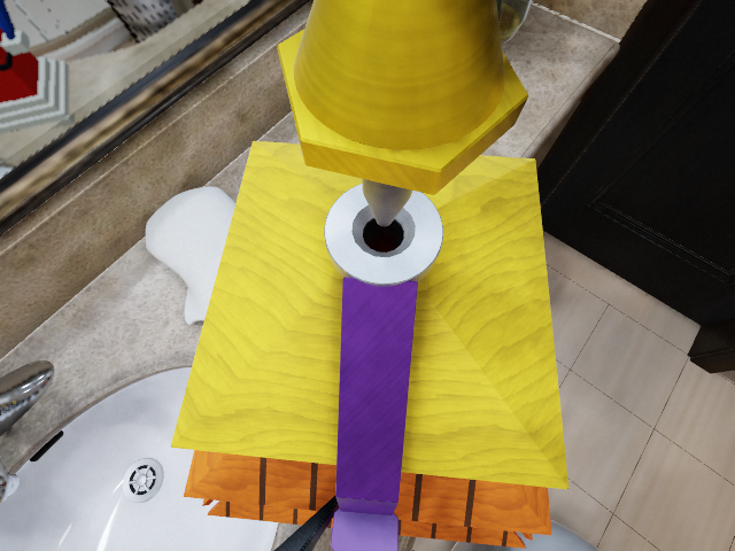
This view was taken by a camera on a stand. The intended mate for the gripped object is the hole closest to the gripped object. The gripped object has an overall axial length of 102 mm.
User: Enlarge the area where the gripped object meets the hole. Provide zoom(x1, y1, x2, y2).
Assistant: zoom(320, 140, 490, 310)
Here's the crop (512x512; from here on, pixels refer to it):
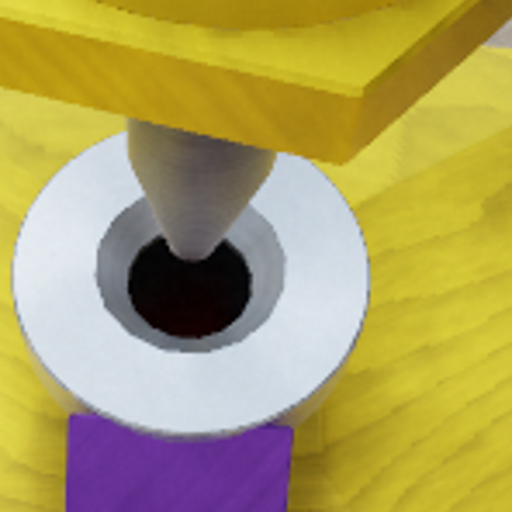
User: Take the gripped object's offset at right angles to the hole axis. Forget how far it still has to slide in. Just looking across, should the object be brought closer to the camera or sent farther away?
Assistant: farther away
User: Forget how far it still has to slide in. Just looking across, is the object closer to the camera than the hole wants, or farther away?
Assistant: closer
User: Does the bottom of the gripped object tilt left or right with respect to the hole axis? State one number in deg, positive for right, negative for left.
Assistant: -1
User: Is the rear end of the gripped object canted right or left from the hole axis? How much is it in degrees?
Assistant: Right, 1°
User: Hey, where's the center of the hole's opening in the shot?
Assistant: [190, 267]
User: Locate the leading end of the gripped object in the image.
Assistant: [192, 240]
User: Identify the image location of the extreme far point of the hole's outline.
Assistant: [194, 191]
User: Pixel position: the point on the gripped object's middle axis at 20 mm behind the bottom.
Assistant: [209, 62]
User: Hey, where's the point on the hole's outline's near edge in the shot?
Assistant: [185, 347]
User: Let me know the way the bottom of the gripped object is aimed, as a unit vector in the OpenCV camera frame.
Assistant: [-0.01, 0.39, 0.92]
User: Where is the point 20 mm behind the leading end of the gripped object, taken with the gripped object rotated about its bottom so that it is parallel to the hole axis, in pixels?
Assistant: [201, 64]
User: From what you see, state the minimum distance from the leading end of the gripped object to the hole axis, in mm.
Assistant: 1.9 mm
